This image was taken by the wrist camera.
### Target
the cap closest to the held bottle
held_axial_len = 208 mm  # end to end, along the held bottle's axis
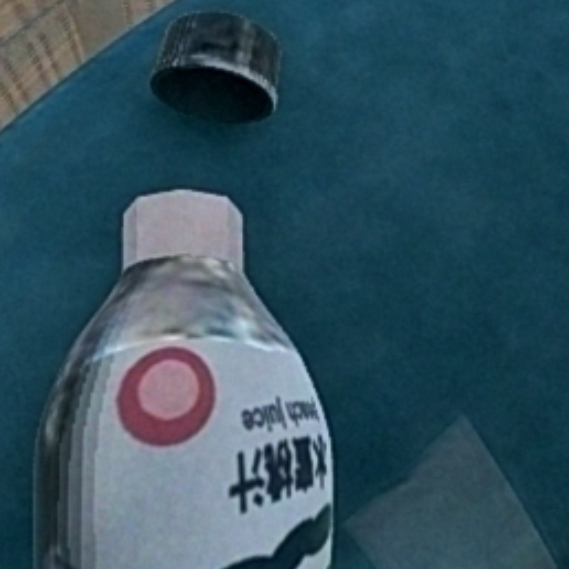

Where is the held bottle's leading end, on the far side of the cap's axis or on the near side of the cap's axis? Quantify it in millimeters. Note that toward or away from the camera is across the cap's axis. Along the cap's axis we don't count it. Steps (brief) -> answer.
Leading end at (182,213), cap at (211,96)
Gap along the axis ≈ 37.4 mm
Pushed straight in, it lands at (211,82)
Its miss has a component of 13.3 px to the near side
Scale that way ≈ 1.73 px/mm
Offset = 13.3 / 1.73 = 7.7 mm
So: 7.7 mm to the near side
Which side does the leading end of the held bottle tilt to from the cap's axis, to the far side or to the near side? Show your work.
If it were straight, the held bottle would be seen about 73° from end-on
It's seen about 67° from end-on
Its rear end leans 73 - 67 = 6° to the near side, so its leading end points to the far side
So: far side
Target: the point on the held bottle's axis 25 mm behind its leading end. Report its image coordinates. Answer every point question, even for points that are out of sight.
(183,312)
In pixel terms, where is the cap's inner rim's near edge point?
(217,70)
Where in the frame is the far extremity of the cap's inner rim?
(206,118)
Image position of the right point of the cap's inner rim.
(266,109)
